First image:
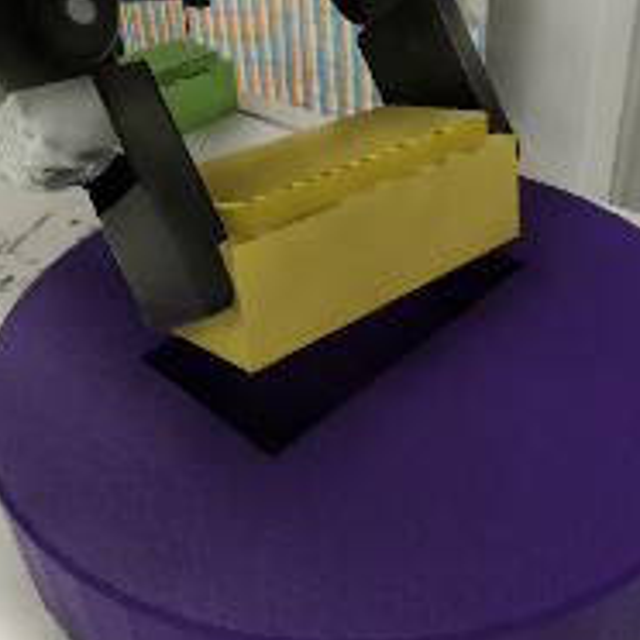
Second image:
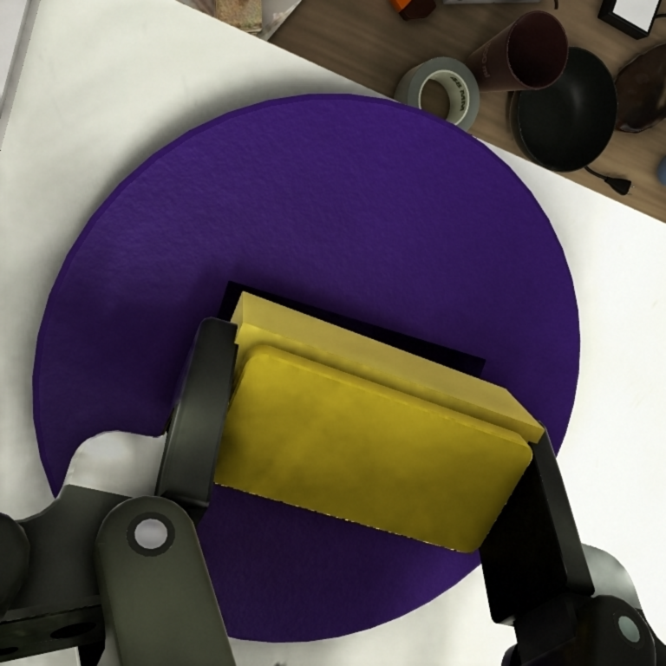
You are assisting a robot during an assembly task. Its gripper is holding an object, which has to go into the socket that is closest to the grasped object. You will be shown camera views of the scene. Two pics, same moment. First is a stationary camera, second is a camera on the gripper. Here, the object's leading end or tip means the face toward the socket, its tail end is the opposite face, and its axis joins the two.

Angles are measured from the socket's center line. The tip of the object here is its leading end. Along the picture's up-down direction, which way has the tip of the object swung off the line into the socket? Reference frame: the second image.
Upward
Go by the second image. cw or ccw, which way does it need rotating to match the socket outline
ccw
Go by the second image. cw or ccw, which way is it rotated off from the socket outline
cw
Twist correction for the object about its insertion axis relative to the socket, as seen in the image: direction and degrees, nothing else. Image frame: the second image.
counterclockwise 3°
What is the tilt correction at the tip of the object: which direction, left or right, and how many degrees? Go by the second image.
Left, 9°
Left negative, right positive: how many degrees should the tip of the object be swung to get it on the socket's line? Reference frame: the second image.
-9°
